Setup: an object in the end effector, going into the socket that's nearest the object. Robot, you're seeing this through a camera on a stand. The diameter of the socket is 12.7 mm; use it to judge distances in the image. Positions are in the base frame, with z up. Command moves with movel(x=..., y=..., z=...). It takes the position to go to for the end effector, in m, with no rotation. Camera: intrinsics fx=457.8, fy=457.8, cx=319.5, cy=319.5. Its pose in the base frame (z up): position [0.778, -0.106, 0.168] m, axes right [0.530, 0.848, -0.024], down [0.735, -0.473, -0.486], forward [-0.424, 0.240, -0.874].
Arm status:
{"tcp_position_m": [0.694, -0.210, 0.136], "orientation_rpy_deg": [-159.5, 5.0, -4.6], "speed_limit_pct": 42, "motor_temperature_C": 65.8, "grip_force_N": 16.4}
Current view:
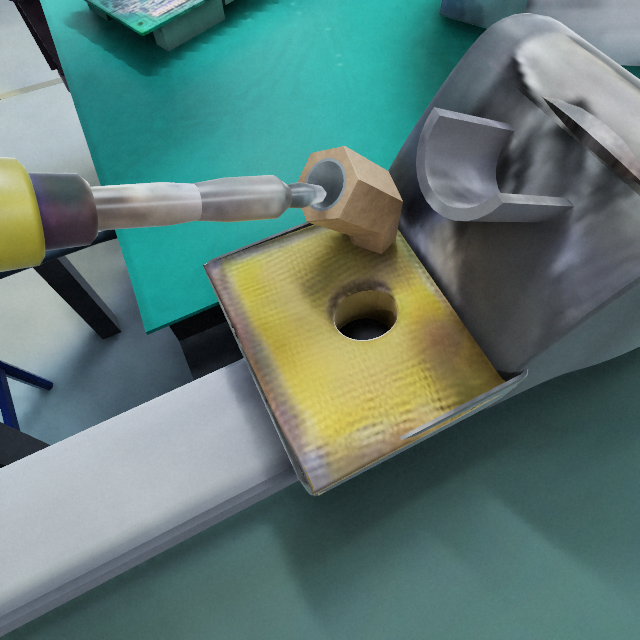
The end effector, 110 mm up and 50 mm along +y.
movel(x=0.694, y=-0.160, z=0.246)

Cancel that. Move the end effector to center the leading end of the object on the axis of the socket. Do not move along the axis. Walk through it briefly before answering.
Now at [0.694, -0.210, 0.136]
Move by [-0.003, 0.001, 0.001]
x: 0.694 - 0.003 = 0.691
y: -0.210 + 0.001 = -0.209
z: 0.136 + 0.001 = 0.137
=> movel(x=0.691, y=-0.209, z=0.137)

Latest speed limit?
42%
